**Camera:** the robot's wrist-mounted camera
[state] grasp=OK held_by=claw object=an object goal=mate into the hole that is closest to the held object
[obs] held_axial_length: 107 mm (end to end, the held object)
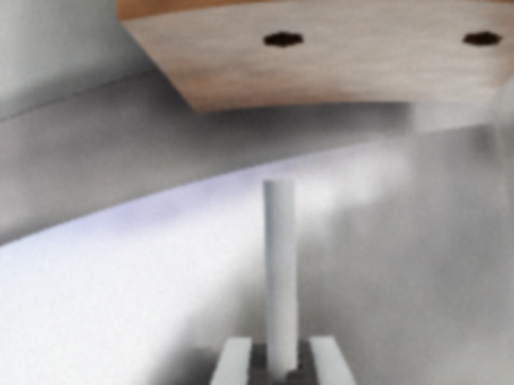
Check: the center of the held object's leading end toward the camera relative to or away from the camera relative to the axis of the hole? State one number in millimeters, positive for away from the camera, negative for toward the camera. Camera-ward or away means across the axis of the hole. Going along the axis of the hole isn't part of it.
1.9
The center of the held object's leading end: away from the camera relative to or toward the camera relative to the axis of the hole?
away
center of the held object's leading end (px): x=279, y=179
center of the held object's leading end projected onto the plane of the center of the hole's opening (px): x=270, y=45
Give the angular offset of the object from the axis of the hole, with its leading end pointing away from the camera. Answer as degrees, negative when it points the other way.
-10
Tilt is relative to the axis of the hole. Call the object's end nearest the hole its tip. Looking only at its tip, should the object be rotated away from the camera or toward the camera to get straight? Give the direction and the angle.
Away from the camera, 10°
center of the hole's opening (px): x=283, y=39
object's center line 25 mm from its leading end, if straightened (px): x=289, y=377
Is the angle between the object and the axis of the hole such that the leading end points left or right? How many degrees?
right, 2°
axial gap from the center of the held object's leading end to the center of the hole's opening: 18.2 mm
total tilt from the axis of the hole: 10°
